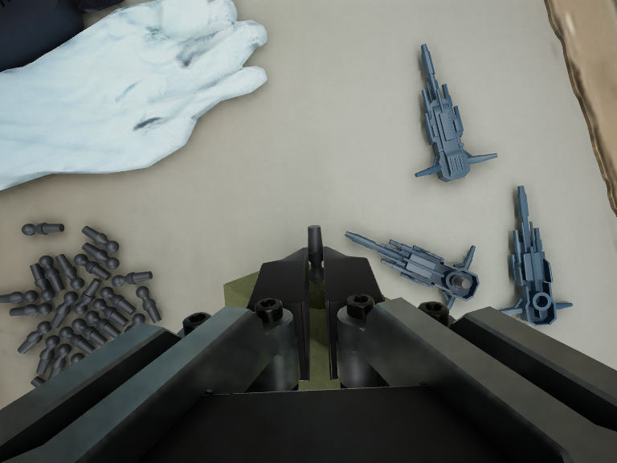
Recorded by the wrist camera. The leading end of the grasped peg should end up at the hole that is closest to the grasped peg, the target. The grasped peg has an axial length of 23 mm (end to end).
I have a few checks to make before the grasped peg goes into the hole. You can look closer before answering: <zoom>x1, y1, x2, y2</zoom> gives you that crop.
<zoom>250, 220, 370, 340</zoom>
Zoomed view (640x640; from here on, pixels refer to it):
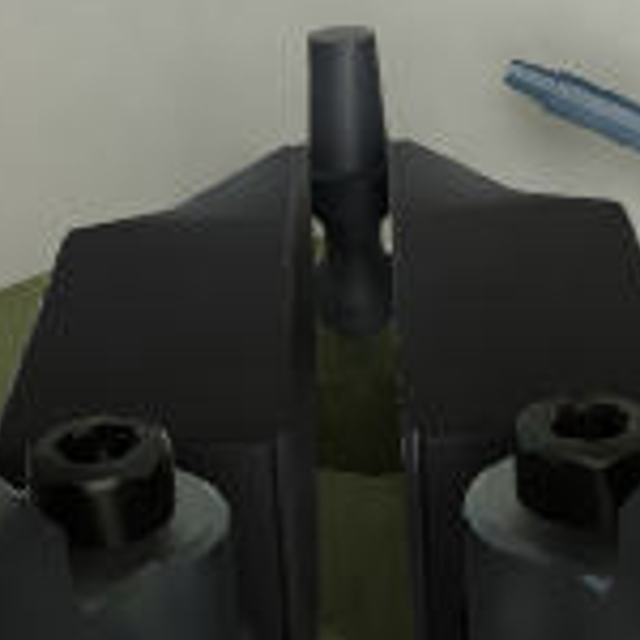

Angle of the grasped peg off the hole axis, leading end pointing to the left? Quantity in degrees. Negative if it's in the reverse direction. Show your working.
Leading end at (359, 336)
20 mm back along its center line: (344, 75)
If it were straight, that would be at (362, 80)
The difference has a component of 18.2 px to the left
At about 14.14 px/mm, that's 18.2 / 14.14 = 1.3 mm
Its tail end leans asin(1.3 / 20) = 4° that way, so its leading end points to the right
So: -4

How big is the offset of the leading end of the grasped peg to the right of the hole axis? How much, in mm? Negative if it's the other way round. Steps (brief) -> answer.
Leading end at (359, 336), hole at (371, 424)
Gap along the axis ≈ 1.6 mm
Pushed straight in, it lands at (359, 355)
Its miss has a component of 12.9 px to the left
Scale that way ≈ 13.94 px/mm
Offset = 12.9 / 13.94 = 0.9 mm
So: -0.9

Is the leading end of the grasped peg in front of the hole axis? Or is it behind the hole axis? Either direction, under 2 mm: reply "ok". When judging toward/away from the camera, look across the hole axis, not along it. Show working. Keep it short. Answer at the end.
Leading end at (359, 336), hole at (371, 424)
Gap along the axis ≈ 1.6 mm
Pushed straight in, it lands at (359, 355)
Its miss has a component of 68.3 px away from the viewer
Scale that way ≈ 6.94 px/mm
Offset = 68.3 / 6.94 = 9.8 mm
So: Behind

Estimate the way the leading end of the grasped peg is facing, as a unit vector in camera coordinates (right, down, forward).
[0.06, 0.96, 0.27]

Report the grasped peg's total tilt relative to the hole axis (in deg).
5
